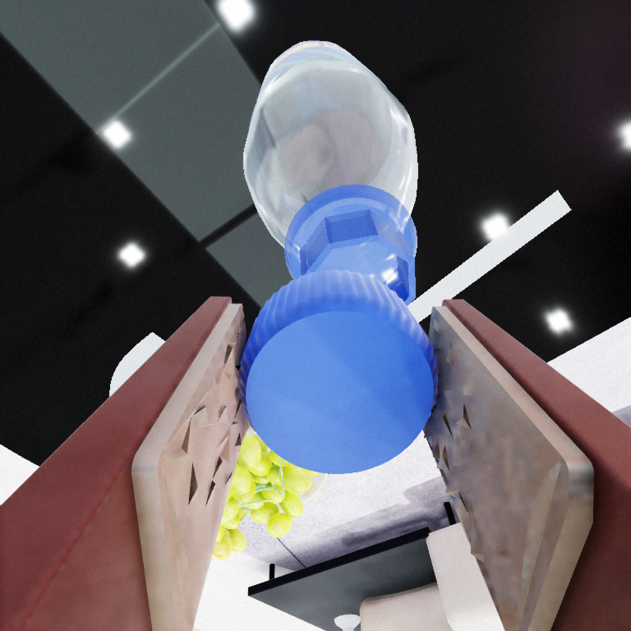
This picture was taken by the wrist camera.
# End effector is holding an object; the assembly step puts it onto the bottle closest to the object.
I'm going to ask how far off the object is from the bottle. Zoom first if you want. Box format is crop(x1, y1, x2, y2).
crop(130, 230, 490, 590)
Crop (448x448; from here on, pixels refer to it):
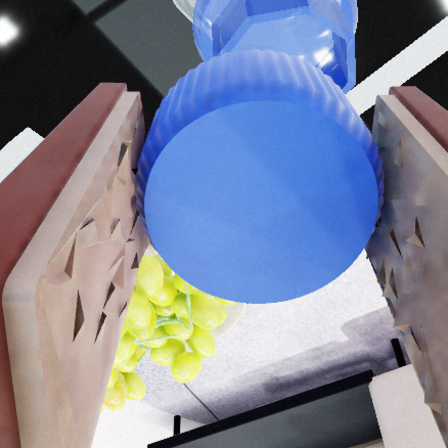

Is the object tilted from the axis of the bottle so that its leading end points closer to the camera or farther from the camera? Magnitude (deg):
Farther, 17°

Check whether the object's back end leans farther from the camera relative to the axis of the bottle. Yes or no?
No

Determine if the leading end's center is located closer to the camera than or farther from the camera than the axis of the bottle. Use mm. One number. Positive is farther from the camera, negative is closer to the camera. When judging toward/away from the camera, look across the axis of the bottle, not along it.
+1

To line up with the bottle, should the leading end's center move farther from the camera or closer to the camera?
Closer
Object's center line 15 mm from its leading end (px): (260, 205)
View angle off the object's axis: 26°
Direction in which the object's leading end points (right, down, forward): [-0.01, -0.35, 0.94]
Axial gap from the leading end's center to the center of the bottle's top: 17 mm
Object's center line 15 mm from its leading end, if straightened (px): (264, 233)
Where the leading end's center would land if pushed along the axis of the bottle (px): (246, 84)
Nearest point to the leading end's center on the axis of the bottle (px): (302, 137)
